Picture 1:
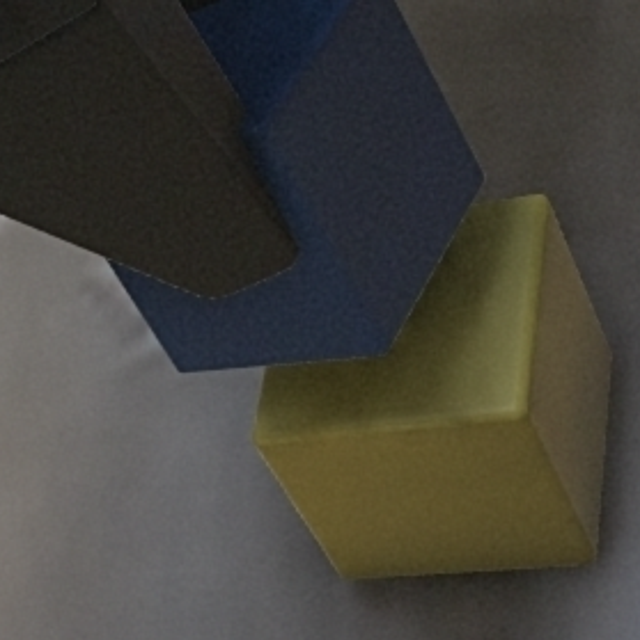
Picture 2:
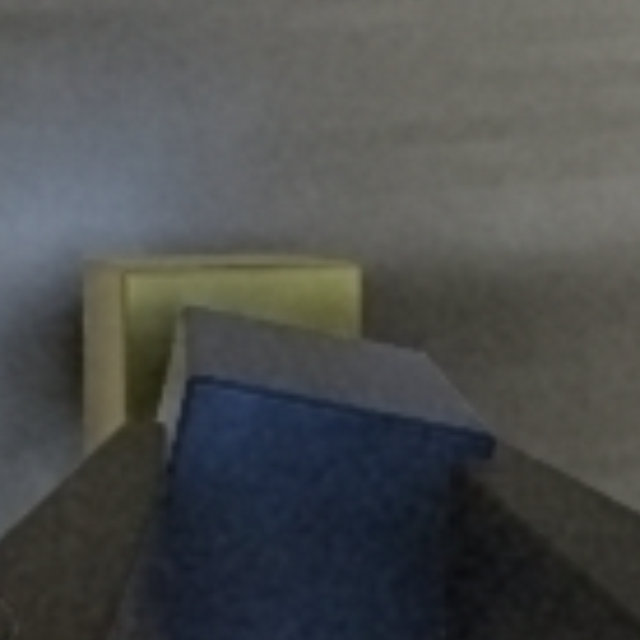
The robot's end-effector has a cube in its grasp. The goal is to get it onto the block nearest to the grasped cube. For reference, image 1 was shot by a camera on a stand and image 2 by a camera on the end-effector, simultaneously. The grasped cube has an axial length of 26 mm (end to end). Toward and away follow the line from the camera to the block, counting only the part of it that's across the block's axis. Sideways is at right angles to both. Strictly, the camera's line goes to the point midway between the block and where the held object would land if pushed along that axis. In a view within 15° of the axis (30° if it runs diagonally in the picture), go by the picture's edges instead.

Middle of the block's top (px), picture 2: (247, 390)
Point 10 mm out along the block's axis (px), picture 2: (277, 405)
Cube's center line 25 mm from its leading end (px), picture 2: (310, 541)

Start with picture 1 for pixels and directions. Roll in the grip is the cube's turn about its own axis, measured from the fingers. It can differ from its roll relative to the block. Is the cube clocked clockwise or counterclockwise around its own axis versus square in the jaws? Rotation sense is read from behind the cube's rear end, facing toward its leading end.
Clockwise

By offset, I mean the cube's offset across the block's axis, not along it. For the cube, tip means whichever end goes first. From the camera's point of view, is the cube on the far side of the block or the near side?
The far side

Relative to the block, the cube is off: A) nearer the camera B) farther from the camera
B
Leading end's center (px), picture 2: (279, 438)
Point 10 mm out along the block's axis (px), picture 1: (363, 250)
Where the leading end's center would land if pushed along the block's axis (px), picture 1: (358, 327)
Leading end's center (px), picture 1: (331, 279)
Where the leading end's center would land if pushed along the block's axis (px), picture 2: (256, 424)

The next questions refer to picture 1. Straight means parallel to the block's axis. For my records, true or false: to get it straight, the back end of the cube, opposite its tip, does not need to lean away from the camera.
True

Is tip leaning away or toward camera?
toward
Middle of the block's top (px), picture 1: (397, 314)
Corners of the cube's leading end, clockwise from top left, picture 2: (182, 301), (428, 351), (371, 569), (133, 523)

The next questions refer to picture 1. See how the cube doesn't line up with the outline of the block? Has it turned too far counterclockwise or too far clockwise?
clockwise

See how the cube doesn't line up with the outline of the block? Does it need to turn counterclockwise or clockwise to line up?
counterclockwise
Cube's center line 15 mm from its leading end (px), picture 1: (262, 157)
